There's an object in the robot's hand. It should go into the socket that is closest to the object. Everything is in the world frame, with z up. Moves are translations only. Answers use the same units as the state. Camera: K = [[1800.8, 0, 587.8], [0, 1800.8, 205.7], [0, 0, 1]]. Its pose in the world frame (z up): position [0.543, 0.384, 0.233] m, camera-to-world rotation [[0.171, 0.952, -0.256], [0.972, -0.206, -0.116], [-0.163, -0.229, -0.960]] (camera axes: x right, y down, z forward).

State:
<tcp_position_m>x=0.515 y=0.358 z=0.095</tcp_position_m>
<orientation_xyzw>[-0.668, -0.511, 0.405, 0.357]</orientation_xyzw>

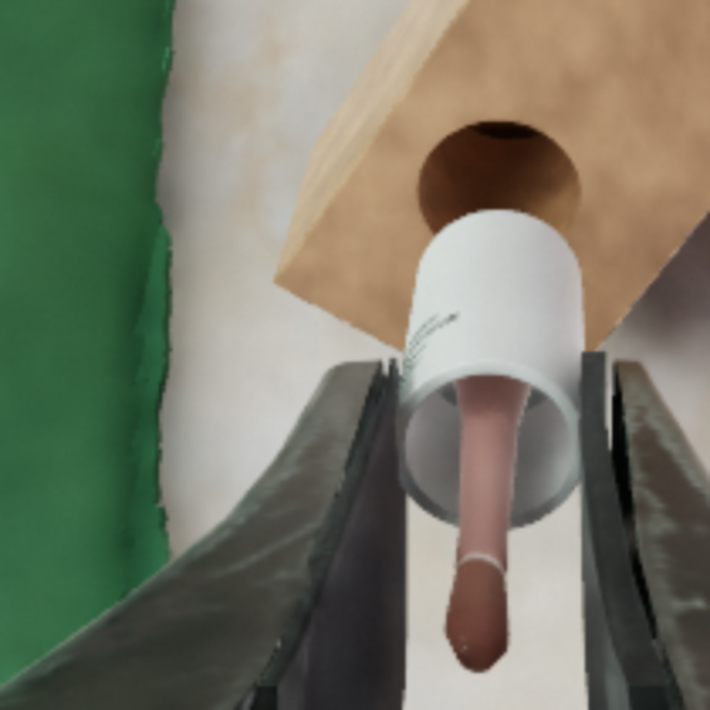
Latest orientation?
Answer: [-0.668, -0.511, 0.405, 0.357]
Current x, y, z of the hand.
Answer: x=0.515 y=0.358 z=0.095
